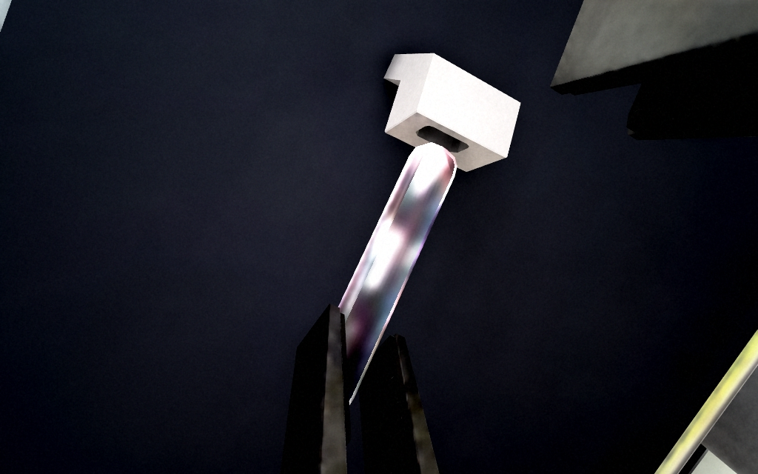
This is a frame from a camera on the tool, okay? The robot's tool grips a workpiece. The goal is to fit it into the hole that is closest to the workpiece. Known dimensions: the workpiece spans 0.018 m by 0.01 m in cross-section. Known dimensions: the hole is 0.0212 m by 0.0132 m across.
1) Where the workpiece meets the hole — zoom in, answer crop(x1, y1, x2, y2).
crop(320, 80, 590, 350)
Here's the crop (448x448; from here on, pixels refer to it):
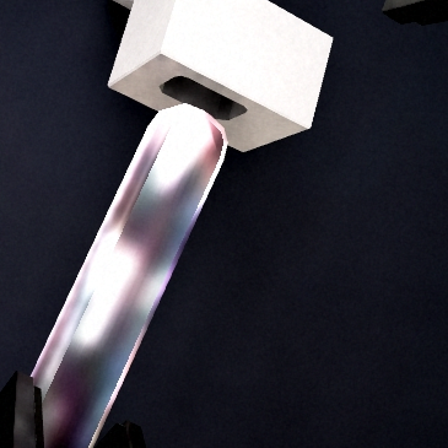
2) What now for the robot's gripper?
Swing the workpiece's tail end 9° right and 4° closer to the camera, pivoting on its leading end. Shift the workpiece 13 mm farther from the camera. Then push it straight in.
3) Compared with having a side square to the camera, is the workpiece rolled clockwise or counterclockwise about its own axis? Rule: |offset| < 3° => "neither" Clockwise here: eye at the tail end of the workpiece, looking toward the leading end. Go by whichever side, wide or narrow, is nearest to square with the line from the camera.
clockwise
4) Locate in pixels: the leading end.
(199,113)
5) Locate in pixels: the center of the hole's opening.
(202,99)
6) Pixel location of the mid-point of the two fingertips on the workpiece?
(52,438)
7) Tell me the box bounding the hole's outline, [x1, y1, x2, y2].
[158, 76, 245, 120]
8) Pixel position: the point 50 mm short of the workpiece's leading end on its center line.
(108,309)
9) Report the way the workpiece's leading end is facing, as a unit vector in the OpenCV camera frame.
[0.42, -0.90, 0.14]
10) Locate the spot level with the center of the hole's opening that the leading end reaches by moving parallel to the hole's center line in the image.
(210,76)
